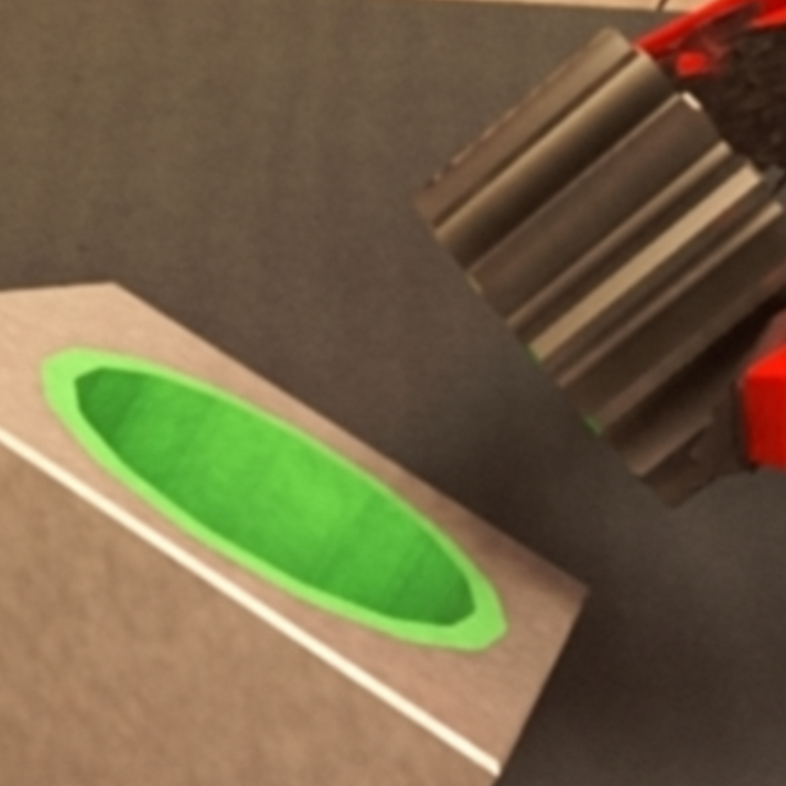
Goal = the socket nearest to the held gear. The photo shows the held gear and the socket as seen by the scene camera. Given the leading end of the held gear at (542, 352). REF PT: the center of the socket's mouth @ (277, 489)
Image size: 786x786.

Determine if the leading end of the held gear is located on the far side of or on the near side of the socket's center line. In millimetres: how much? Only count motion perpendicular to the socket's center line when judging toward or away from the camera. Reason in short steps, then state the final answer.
Leading end at (542, 352), socket at (277, 489)
Gap along the axis ≈ 21.6 mm
Pushed straight in, it lands at (434, 524)
Its miss has a component of 51.6 px to the far side
Scale that way ≈ 2.49 px/mm
Offset = 51.6 / 2.49 = 20.7 mm
Answer: 20.7 mm to the far side
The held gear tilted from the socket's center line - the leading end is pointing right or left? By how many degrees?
19° left
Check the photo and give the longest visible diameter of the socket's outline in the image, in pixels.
463
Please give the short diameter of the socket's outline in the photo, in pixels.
125
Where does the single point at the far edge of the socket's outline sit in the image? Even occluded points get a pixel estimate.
(314, 447)
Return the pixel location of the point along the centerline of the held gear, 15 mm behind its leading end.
(657, 258)
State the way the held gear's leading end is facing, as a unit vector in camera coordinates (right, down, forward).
[-0.74, 0.63, 0.23]
